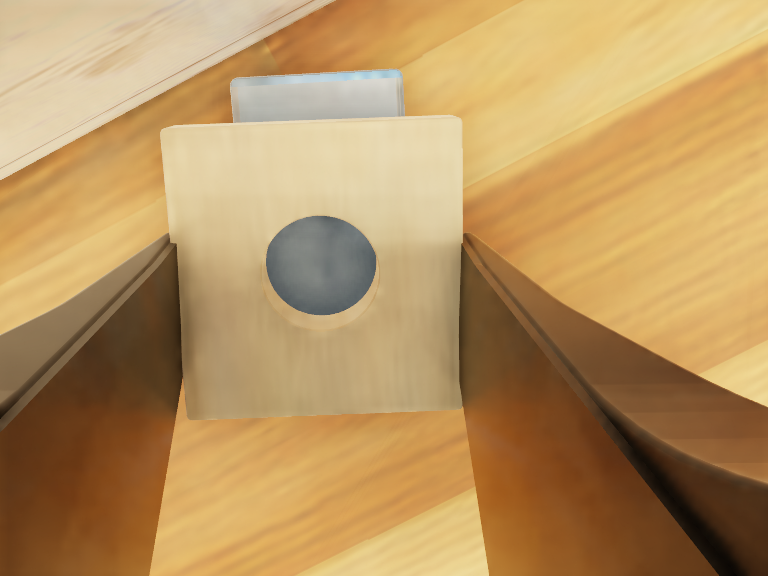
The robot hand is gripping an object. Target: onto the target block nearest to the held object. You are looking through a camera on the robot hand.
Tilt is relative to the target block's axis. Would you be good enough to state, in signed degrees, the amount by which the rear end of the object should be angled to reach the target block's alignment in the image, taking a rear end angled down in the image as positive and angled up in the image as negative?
-2.4°

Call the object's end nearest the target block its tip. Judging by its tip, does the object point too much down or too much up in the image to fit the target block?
up

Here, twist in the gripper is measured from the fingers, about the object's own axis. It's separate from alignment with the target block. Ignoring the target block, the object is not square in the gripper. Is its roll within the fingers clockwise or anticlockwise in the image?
Anticlockwise

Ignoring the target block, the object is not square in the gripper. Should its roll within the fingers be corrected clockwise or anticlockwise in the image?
Clockwise

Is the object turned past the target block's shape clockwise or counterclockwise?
clockwise
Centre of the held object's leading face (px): (320, 262)
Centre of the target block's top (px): (328, 250)
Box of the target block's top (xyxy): [226, 67, 421, 418]
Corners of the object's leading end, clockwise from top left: (171, 122), (454, 114), (455, 389), (195, 401)
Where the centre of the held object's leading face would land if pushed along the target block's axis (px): (323, 248)
